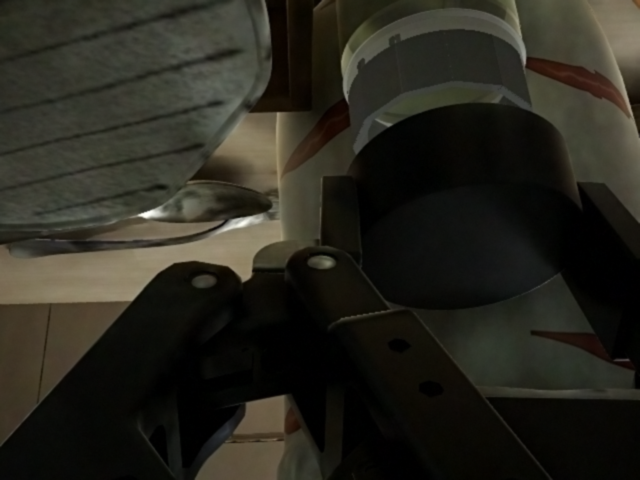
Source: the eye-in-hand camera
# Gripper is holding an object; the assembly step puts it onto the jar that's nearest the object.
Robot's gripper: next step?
Tilt the object's back end 6 degrees away from the camera, pivoting on its leading end. Move the object 7.9 mm away from the camera. Then push it straight on.

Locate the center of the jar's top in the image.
[444, 141]

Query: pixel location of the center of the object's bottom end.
[454, 180]

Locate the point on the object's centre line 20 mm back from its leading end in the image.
[466, 255]

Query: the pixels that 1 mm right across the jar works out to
4.2

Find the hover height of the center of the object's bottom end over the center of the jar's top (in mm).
16.4 mm

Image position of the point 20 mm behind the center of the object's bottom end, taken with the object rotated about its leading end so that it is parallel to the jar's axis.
[466, 260]

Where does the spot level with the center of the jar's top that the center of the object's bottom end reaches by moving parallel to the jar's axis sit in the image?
[444, 121]
